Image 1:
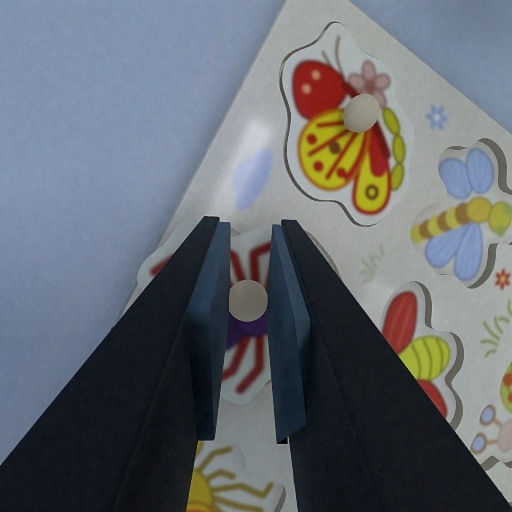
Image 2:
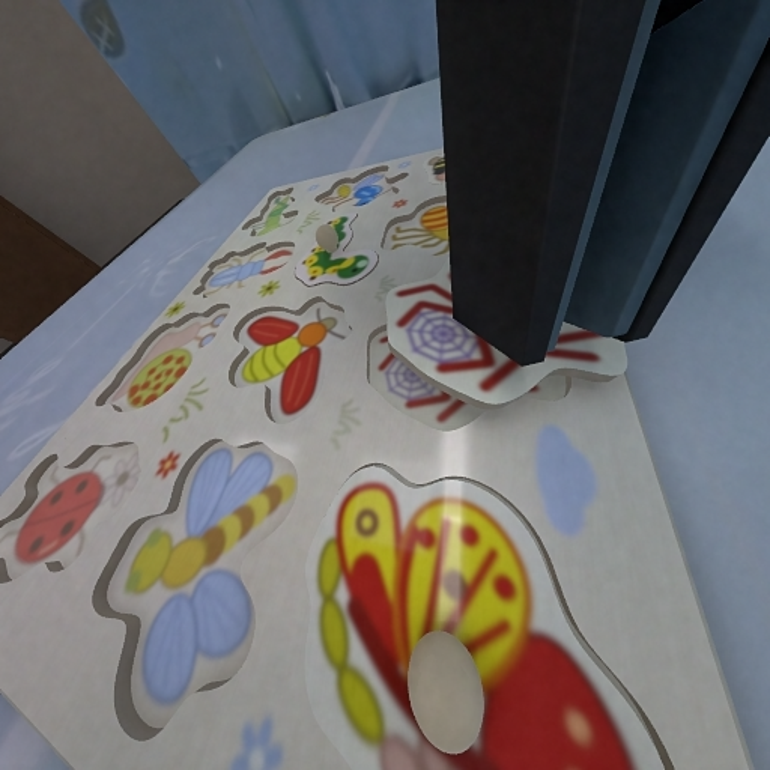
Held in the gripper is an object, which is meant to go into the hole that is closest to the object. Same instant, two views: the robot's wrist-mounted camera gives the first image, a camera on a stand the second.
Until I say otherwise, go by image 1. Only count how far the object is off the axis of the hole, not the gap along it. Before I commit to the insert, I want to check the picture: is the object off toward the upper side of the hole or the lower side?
It's off toward the upper side in the picture.

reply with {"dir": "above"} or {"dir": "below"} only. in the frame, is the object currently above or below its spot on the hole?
{"dir": "above"}

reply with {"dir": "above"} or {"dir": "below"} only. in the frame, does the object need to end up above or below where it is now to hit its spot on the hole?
{"dir": "below"}

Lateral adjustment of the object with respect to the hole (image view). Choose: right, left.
Right

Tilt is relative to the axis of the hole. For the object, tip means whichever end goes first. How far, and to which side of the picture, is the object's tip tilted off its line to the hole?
10° to the right

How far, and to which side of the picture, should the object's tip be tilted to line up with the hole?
10° to the left

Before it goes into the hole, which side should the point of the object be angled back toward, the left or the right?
It should be angled back toward the left.

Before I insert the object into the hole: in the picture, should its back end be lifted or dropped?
Dropped
